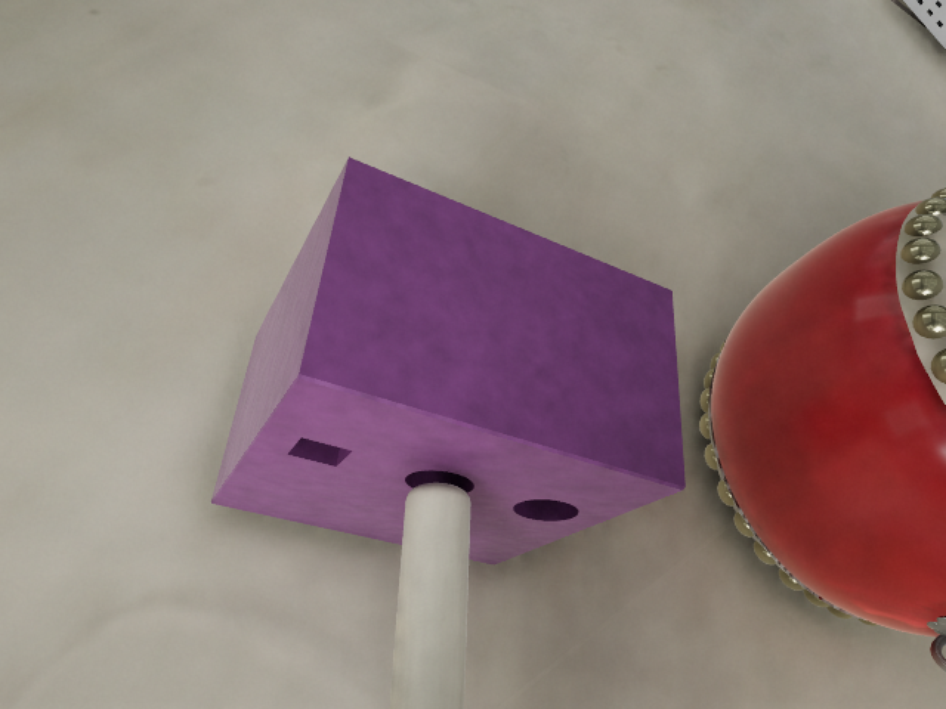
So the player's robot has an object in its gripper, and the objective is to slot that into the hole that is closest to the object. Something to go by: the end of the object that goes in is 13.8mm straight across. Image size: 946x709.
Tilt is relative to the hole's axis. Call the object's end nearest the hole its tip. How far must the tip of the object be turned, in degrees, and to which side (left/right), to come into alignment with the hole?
3 degrees, right

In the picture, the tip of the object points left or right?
left

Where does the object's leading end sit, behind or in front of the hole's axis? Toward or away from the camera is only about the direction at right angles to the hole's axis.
In front

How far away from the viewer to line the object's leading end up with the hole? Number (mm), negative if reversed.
7.6
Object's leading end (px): (438, 490)
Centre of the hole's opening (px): (439, 483)
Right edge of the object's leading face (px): (469, 492)
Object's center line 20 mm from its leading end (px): (433, 586)
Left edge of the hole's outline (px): (404, 479)
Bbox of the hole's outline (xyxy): [405, 470, 474, 495]
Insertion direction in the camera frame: [0.08, -0.86, 0.50]
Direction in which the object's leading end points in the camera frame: [0.03, -0.86, 0.51]
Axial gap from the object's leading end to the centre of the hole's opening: 4.3 mm
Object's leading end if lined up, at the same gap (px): (437, 502)
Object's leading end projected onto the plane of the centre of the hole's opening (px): (440, 471)
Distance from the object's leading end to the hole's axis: 7.6 mm
